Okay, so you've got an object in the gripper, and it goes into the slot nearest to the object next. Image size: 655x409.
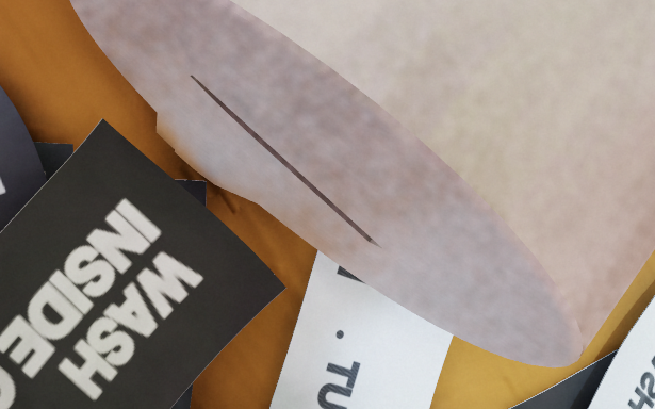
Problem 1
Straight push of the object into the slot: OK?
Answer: Not yet. Tilt the object's rear end 4° to the near side, pivoting on its leading end. Shift the object 6.9 mm right and 2.1 mm to the near side. Then slide it straight in.
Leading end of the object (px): (197, 199)
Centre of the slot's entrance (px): (284, 162)
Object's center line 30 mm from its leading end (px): (71, 345)
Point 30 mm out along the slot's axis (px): (163, 312)
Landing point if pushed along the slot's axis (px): (248, 137)
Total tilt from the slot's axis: 4°
